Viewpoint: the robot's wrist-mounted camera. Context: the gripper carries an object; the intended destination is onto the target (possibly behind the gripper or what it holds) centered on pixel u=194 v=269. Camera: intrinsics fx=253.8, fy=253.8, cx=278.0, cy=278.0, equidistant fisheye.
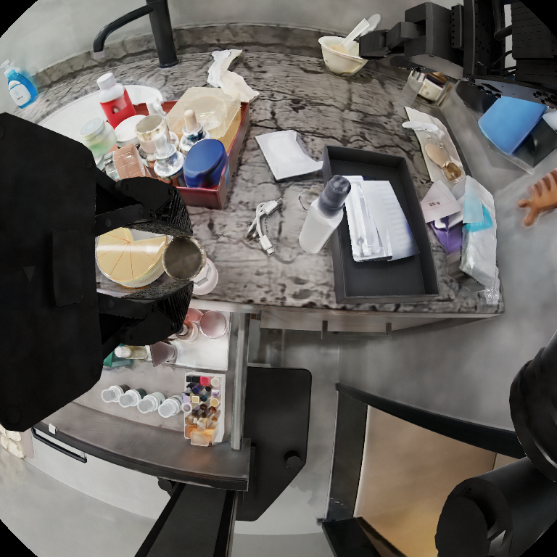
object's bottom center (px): [185, 258]
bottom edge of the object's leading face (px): [185, 279]
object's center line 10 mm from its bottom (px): [182, 258]
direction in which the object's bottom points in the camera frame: [-0.12, -0.09, 0.99]
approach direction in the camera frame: [-0.08, 0.28, 0.96]
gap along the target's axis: 30.1 mm
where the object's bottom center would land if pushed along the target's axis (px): [194, 270]
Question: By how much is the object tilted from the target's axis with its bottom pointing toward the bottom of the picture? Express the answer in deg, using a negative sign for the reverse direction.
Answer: -21
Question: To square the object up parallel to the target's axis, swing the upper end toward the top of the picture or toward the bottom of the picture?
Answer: up
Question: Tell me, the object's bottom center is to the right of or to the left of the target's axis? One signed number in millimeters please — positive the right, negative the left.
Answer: -0.1
